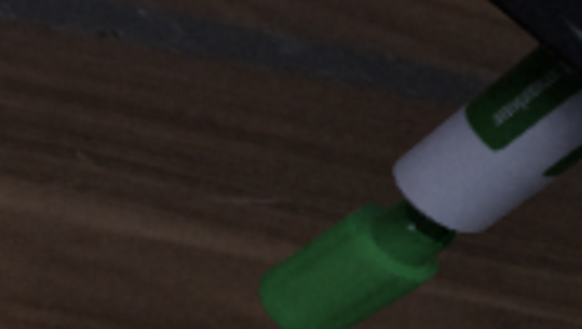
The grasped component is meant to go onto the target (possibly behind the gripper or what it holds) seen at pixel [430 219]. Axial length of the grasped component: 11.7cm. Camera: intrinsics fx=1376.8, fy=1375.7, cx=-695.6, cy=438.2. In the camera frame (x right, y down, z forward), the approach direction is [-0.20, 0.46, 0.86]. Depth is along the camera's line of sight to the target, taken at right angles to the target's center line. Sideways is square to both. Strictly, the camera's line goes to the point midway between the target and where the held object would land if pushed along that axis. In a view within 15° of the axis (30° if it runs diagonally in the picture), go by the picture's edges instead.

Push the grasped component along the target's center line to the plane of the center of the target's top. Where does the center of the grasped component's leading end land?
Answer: (415, 211)
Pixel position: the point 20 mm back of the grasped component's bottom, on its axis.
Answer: (551, 109)
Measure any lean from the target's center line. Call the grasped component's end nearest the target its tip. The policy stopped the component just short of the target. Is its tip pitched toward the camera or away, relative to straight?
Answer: Its tip is pitched toward the camera.
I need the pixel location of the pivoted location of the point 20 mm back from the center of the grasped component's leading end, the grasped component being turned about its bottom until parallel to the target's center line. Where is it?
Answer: (555, 118)
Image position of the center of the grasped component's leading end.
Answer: (438, 196)
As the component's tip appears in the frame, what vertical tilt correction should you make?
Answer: Tip tilted up
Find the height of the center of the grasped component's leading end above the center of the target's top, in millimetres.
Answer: 4 mm
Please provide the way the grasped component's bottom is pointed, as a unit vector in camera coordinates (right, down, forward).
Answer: [-0.22, 0.54, 0.81]
